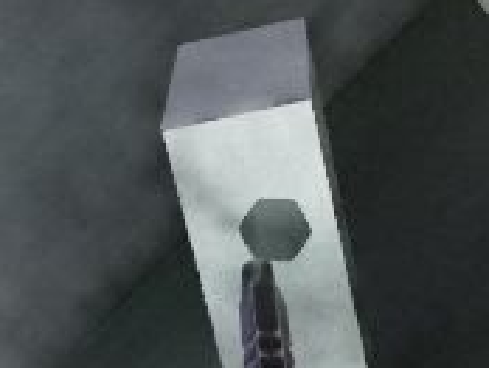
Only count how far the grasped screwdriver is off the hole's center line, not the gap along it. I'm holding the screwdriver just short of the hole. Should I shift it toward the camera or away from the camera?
I should shift it toward the camera.

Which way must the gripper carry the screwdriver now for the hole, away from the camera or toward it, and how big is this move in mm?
Toward the camera, 2.8 mm.

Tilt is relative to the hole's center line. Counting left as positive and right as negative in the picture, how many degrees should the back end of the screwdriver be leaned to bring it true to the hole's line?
3°

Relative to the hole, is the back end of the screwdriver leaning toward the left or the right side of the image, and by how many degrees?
Toward the right side, 3 degrees

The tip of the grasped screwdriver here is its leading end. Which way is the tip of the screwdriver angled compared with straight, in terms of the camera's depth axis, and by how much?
Toward the camera, 4°

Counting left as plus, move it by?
-2.4 mm

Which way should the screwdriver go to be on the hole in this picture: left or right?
right
